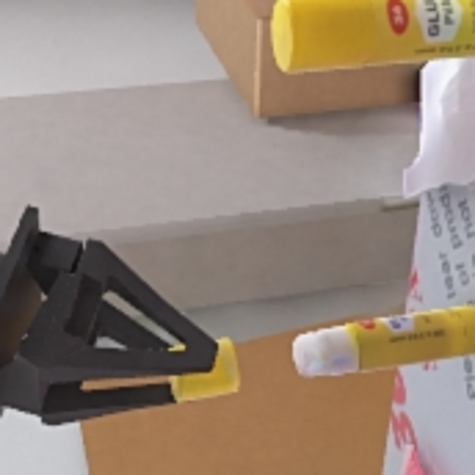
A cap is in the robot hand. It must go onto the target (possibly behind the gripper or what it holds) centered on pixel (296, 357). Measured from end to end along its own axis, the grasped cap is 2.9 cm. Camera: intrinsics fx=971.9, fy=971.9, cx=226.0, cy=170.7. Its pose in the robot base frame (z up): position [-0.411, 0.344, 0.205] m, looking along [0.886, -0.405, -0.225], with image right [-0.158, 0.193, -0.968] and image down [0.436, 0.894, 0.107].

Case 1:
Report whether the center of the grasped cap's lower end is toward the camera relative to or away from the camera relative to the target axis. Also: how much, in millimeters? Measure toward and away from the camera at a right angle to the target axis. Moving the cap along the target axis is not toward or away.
Hard to tell from this view: somewhere between 9.0 mm toward and 12.0 mm away. I'd look again from closer, or from another side.
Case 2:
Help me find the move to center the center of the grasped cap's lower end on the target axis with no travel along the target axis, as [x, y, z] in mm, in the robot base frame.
[-0.7, 1.4, 0.0]
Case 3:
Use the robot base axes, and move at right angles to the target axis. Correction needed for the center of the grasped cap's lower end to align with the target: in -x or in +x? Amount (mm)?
Can't tell exactly from this view: probably between 7.0 mm -x and 9.0 mm +x. I'd look again from closer, or from another side.
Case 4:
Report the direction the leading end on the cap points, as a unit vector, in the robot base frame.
[0.00, -0.02, -1.00]
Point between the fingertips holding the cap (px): (210, 372)
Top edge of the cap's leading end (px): (226, 337)
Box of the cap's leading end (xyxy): [224, 337, 239, 391]
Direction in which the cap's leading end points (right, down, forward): [0.96, -0.13, 0.23]
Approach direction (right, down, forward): [0.97, -0.11, 0.23]
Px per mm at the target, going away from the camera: 0.6
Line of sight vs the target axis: 74°
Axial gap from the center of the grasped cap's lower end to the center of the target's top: 32.2 mm
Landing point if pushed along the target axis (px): (295, 354)
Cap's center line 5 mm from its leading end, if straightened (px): (221, 366)
